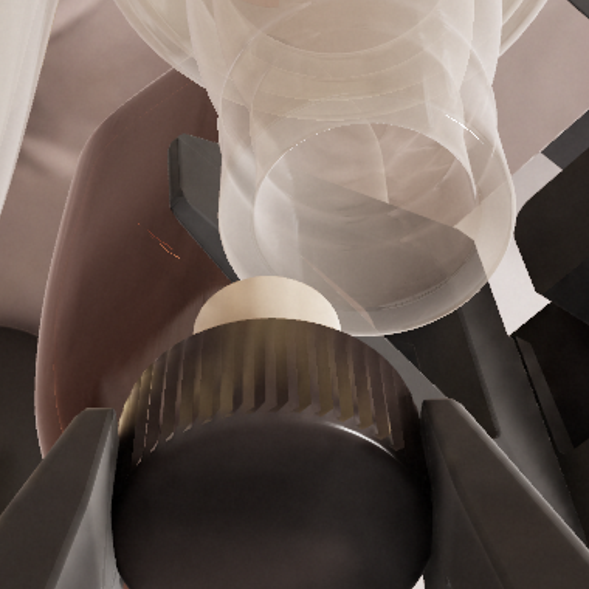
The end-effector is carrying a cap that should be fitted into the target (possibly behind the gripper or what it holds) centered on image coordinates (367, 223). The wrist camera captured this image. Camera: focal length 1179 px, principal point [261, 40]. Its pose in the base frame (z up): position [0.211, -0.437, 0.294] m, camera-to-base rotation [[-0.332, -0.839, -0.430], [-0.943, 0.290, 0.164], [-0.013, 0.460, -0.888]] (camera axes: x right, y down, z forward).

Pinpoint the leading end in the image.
[266, 330]
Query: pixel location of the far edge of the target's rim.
[368, 313]
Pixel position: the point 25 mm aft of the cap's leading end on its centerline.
[271, 520]
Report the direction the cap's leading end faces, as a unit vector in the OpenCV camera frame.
[-0.01, -0.43, 0.90]
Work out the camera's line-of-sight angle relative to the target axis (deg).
36°
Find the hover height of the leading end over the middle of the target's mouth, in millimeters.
1 mm
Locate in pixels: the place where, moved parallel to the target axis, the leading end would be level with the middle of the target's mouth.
[267, 323]
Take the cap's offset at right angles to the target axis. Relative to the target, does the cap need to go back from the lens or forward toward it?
Forward toward the lens, 12 mm.
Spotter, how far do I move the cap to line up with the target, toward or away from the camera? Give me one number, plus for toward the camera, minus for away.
+12 mm
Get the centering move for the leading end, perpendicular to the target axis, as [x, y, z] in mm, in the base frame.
[8.9, -13.8, 0.0]
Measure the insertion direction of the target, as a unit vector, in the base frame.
[0.00, 0.00, -1.00]
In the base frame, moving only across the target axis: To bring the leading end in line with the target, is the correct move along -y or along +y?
-y
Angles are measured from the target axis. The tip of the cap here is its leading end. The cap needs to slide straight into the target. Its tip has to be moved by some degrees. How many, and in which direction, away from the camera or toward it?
2 degrees, toward the camera.
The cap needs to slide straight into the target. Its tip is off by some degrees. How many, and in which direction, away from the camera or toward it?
2 degrees, away from the camera.
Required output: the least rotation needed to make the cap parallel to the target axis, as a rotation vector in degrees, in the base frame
[-2, -1, 0]
